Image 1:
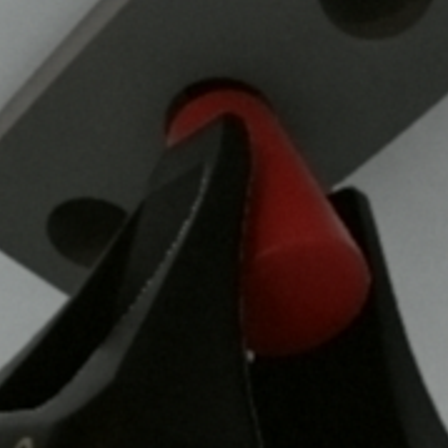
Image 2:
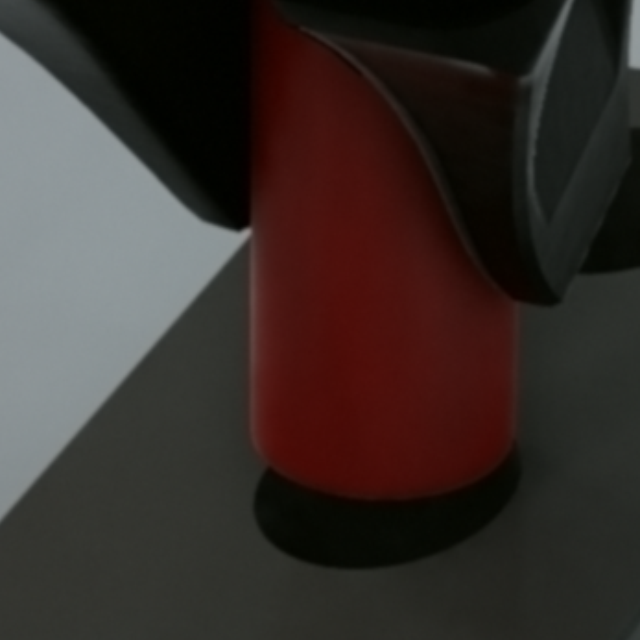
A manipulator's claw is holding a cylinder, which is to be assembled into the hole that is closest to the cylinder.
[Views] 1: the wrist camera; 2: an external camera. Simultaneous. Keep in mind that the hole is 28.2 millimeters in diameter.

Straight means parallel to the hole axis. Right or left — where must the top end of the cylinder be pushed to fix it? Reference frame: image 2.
It must be pushed to the left.
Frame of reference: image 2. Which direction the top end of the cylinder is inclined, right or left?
It is inclined to the right.
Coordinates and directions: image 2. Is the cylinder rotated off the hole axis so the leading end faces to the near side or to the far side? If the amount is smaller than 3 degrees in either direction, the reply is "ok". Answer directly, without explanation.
near side
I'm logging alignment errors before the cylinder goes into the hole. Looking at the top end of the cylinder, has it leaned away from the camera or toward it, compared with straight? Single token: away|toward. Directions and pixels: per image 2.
away
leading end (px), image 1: [222, 139]
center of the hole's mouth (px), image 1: [220, 126]
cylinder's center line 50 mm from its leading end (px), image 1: [279, 268]
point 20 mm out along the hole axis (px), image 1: [218, 174]
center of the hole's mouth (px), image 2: [387, 483]
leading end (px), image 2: [382, 440]
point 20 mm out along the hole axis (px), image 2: [350, 326]
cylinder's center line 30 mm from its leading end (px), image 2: [386, 175]
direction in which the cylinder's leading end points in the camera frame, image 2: [-0.03, 0.89, 0.45]
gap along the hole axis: 5 mm
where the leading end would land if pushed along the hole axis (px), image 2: [392, 483]
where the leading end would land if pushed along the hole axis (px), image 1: [222, 127]
